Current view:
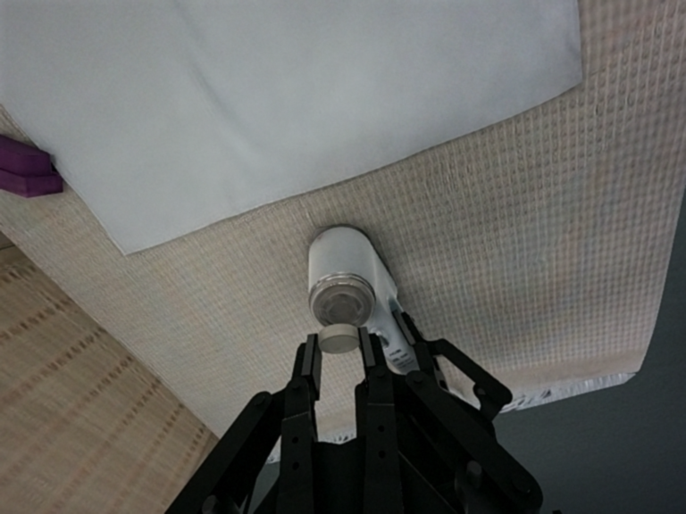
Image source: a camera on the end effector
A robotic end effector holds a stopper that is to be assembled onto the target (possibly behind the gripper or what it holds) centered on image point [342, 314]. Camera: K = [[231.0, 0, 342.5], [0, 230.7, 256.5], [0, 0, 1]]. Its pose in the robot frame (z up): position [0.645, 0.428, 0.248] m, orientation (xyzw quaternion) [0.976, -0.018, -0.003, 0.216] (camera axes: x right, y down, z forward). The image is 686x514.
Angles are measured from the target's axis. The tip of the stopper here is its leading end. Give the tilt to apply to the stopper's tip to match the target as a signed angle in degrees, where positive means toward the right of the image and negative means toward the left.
+5.8°

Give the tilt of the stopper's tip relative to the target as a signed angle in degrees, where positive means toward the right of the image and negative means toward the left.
-5.8°

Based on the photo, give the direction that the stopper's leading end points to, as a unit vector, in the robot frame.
[-0.08, 0.33, -0.94]

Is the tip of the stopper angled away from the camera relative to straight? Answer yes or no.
no

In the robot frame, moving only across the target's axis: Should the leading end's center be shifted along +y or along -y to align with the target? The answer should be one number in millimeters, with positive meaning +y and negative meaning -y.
8.5

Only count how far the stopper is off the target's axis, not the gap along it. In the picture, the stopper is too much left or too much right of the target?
Too much left

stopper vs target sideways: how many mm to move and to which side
2.6 mm, right

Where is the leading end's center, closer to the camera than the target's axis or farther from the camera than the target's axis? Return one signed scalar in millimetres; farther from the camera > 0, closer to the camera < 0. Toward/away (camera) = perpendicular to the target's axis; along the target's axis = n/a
8.6

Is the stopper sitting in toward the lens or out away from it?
out

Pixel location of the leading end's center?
x=338, y=334

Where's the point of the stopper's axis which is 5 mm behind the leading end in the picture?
x=339, y=340

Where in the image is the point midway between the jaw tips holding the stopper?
x=339, y=346

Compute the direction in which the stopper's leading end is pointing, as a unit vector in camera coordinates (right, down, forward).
[-0.10, -0.69, 0.72]

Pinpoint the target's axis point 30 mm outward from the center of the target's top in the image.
x=342, y=343

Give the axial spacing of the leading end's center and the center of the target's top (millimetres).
12.6

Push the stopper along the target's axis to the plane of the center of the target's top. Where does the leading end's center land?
x=338, y=322

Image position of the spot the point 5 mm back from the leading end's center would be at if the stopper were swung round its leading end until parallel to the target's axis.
x=338, y=339

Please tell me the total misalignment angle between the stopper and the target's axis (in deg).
19.8
